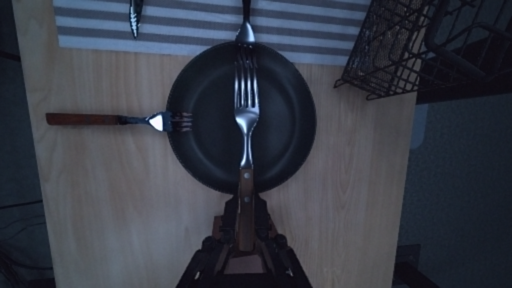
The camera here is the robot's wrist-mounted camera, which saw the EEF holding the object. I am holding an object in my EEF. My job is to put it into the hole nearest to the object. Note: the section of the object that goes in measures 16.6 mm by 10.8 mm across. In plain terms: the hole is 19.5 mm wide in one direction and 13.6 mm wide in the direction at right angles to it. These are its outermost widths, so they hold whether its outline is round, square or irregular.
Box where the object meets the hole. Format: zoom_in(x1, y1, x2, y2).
zoom_in(200, 180, 300, 280)
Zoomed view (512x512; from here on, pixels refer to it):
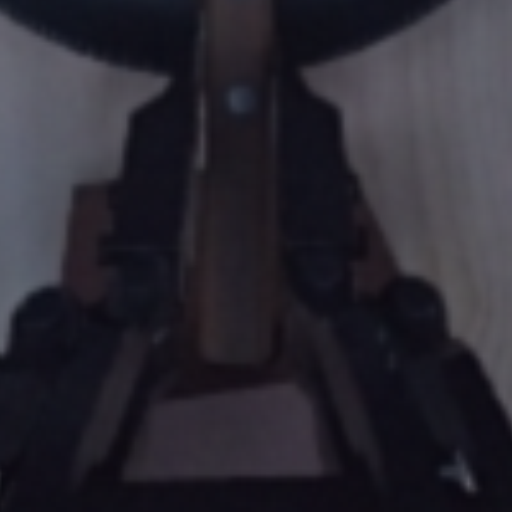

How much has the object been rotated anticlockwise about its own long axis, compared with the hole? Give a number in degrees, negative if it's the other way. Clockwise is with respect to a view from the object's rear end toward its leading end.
-13

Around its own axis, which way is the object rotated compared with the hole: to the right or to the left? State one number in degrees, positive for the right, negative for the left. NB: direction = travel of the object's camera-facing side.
-13

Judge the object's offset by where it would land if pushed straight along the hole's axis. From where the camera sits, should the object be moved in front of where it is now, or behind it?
behind

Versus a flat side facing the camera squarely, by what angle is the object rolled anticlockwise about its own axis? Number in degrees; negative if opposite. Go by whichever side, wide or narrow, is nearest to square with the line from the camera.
-6

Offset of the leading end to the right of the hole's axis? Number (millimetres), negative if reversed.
-2

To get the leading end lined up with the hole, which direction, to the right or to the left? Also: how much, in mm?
right, 2 mm
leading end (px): (236, 348)
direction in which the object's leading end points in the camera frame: [-0.01, 0.99, 0.12]
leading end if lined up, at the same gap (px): (243, 338)
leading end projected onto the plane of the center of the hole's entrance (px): (236, 353)
